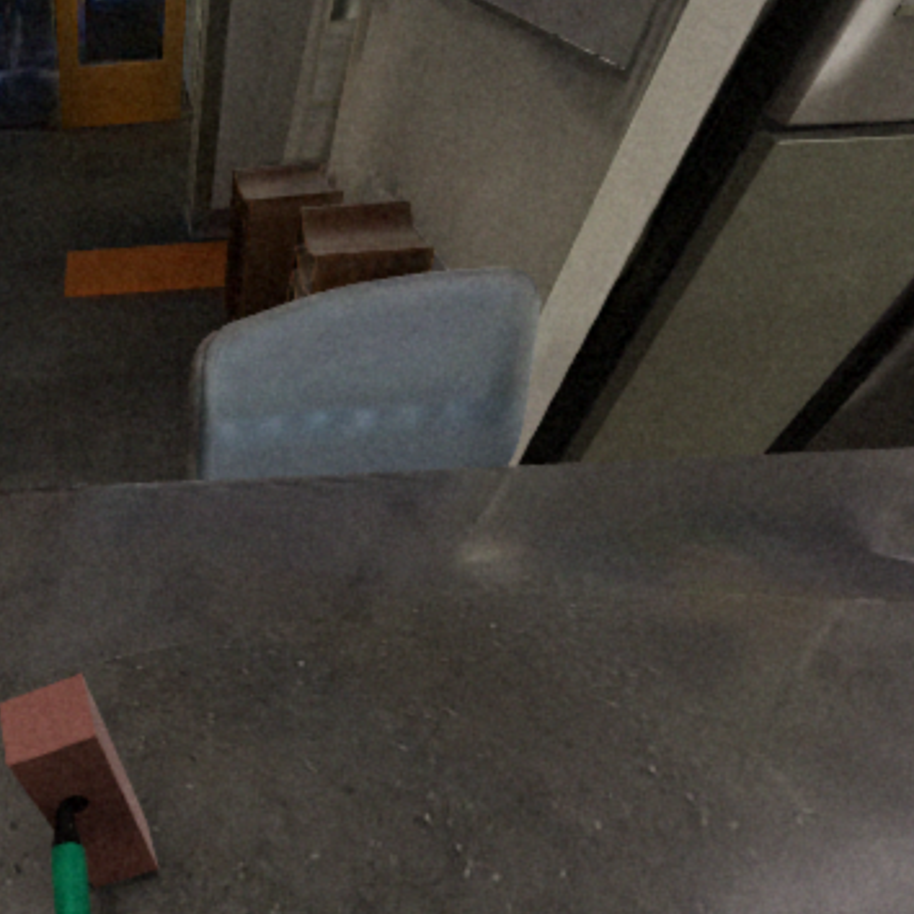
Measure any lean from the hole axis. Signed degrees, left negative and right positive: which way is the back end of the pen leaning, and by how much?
-4°
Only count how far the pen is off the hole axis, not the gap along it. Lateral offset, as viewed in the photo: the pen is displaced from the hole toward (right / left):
Left
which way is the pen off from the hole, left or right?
left
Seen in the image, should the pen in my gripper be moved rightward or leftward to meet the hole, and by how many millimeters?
Rightward, 3.7 mm
